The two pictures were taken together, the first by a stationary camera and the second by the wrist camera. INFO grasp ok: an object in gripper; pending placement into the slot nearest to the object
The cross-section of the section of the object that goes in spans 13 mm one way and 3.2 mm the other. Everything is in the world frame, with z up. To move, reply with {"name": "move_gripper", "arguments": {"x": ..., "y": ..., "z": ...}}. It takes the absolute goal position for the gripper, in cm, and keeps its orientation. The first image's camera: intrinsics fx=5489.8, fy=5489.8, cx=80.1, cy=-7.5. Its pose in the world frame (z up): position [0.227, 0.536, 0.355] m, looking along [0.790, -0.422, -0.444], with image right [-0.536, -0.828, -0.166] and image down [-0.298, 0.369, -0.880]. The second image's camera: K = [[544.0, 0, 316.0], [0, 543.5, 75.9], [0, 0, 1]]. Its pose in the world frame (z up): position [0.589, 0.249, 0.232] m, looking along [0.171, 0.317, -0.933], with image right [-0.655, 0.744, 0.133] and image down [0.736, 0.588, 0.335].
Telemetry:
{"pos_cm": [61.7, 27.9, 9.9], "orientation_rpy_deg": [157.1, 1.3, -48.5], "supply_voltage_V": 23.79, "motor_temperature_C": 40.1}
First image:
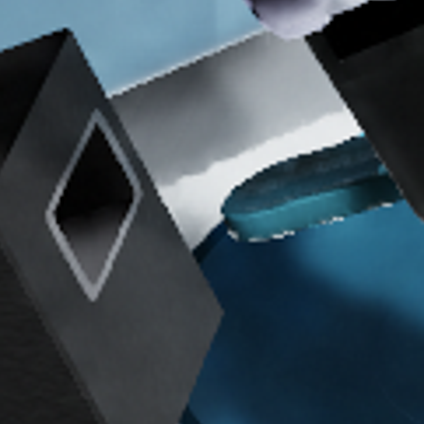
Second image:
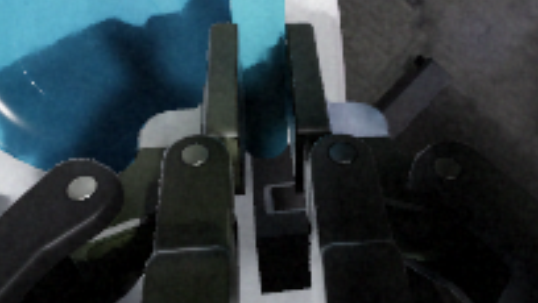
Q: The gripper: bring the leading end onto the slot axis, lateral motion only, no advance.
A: {"name": "move_gripper", "arguments": {"x": 61.2, "y": 28.8, "z": 10.8}}
